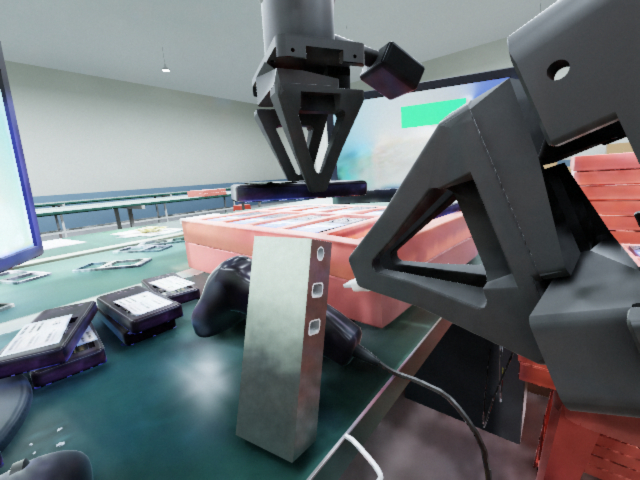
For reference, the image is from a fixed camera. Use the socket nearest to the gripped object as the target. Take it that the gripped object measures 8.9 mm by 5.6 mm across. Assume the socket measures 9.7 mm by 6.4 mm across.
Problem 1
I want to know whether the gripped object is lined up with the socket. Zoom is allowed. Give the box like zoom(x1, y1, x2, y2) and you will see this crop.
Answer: zoom(280, 230, 380, 330)
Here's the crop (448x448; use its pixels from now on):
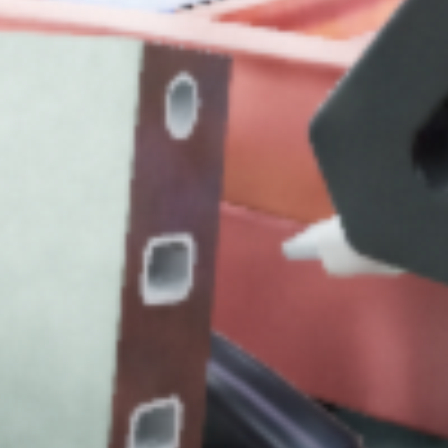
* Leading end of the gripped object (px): [301, 240]
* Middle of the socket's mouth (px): [168, 269]
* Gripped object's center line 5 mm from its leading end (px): [334, 239]
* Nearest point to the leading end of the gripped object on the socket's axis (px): [308, 289]
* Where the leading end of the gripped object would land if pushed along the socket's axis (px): [160, 222]

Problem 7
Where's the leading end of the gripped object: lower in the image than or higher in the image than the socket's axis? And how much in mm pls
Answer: Higher, 5 mm

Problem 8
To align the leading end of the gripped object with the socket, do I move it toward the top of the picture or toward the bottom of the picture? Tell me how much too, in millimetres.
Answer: Down, 5 mm

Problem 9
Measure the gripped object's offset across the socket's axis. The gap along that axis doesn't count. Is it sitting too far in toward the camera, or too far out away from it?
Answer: Too far in toward the camera

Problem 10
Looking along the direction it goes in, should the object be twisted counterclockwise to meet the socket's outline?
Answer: No.

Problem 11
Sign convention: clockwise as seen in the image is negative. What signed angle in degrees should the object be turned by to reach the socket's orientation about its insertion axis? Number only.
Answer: -22

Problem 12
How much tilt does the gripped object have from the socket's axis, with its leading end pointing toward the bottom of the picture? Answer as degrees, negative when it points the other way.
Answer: +6

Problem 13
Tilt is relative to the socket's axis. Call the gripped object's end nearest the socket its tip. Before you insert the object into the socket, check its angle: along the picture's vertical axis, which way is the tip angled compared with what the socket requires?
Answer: Down

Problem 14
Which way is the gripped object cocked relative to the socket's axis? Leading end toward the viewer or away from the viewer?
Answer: Away

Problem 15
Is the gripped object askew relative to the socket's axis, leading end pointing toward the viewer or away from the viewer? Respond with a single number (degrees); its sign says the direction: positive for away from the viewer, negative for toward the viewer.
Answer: +20
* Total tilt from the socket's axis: 21 degrees
